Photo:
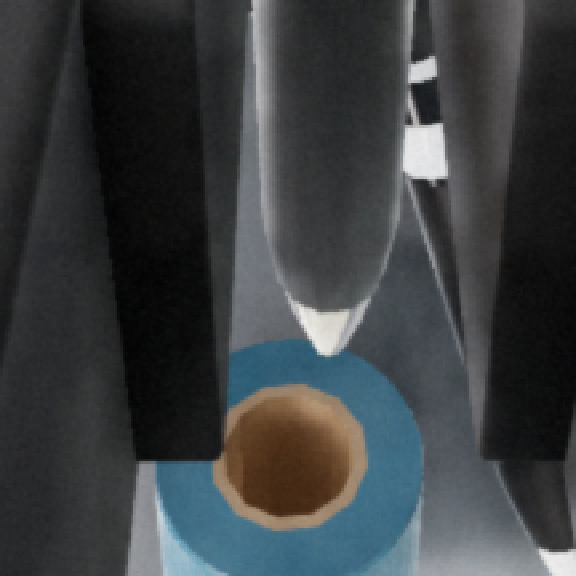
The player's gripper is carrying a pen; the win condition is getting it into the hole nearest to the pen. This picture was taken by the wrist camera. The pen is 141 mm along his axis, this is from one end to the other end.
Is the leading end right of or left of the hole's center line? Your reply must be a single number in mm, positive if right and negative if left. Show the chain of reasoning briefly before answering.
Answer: Leading end at (329, 345), hole at (289, 453)
Gap along the axis ≈ 15.8 mm
Pushed straight in, it lands at (328, 453)
Its miss has a component of 38.9 px right
Scale that way ≈ 10.58 px/mm
Offset = 38.9 / 10.58 = 3.7 mm
So: 3.7
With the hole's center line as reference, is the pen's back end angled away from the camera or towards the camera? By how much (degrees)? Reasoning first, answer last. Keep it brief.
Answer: If it were straight, the pen would be seen about 37° from end-on
It's seen about 27° from end-on
Its back end leans 37 - 27 = 10° towards the camera, so its leading end points away from the camera
So: 10° towards
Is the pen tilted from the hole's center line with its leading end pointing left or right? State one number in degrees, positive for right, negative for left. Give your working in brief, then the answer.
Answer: Leading end at (329, 345)
30 mm back along its center line: (331, 147)
If it were straight, that would be at (331, 95)
The difference has a component of 1.2 px left
At about 13.05 px/mm, that's 1.2 / 13.05 = 0.1 mm
Its back end leans asin(0.1 / 30) = 0° that way
So: 0
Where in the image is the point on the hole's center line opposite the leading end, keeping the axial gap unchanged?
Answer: (287, 345)
